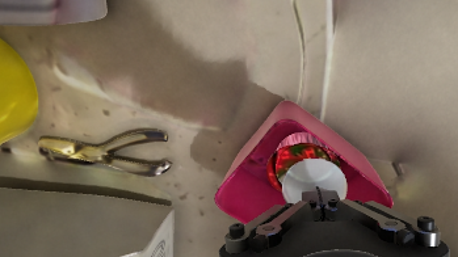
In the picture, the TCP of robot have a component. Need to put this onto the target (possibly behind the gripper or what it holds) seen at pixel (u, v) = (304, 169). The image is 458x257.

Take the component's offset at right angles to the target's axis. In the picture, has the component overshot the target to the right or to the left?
It has overshot to the right.
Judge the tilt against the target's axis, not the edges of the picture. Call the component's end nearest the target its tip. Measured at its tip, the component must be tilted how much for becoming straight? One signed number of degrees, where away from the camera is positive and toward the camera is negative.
-8°
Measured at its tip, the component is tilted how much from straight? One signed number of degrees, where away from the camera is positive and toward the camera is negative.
+8°
